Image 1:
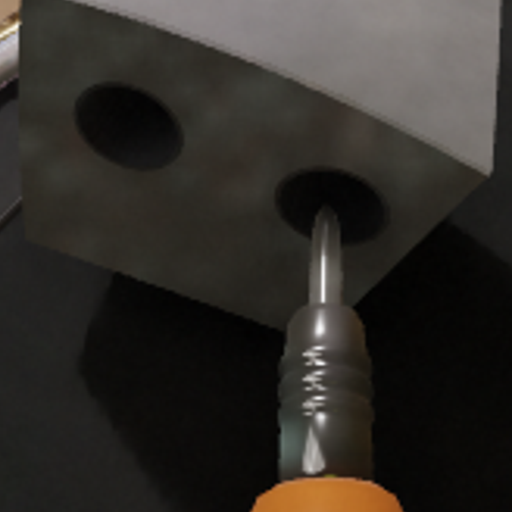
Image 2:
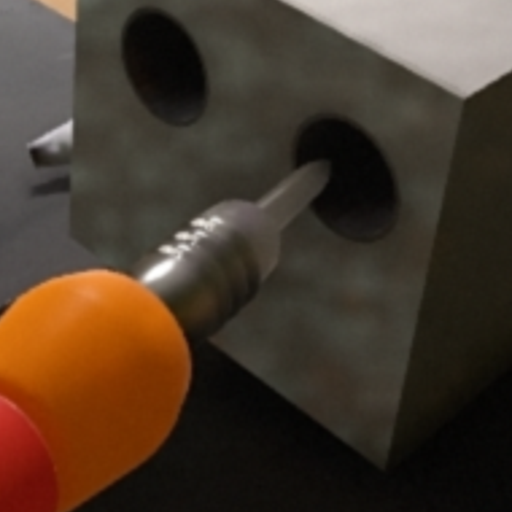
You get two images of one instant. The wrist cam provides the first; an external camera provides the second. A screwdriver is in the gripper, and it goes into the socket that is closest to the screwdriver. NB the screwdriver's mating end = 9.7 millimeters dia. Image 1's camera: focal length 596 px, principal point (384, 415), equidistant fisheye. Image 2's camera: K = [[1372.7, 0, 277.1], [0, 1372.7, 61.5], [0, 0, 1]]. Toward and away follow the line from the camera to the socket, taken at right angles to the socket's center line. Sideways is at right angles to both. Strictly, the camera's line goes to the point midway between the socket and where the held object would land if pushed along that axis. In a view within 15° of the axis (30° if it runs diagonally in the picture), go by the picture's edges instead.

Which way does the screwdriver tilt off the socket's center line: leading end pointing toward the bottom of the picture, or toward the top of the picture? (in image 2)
up
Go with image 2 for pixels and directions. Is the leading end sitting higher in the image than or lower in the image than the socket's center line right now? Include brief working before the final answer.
Leading end at (328, 163), socket at (344, 178)
Gap along the axis ≈ 1.6 mm
Pushed straight in, it lands at (338, 158)
Its miss has a component of 20.3 px toward the top of the picture
Scale that way ≈ 9.42 px/mm
Offset = 20.3 / 9.42 = 2.2 mm
Answer: higher
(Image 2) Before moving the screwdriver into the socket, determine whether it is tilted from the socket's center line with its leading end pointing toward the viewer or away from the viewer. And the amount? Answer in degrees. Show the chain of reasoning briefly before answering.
Leading end at (328, 163)
30 mm back along its center line: (166, 305)
If it were straight, that would be at (116, 289)
The difference has a component of 28.9 px toward the viewer
At about 6.0 px/mm, that's 28.9 / 6.0 = 4.8 mm
Its rear end leans asin(4.8 / 30) = 9° that way, so its leading end points away from the viewer
Answer: 9 degrees away
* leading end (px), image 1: (326, 205)
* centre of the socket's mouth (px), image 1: (331, 209)
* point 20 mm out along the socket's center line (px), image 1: (295, 344)
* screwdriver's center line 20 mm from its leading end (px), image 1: (325, 351)
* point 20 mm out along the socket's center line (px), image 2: (213, 258)
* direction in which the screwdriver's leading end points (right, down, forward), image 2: [0.51, -0.36, 0.78]
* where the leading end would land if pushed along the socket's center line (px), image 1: (329, 196)
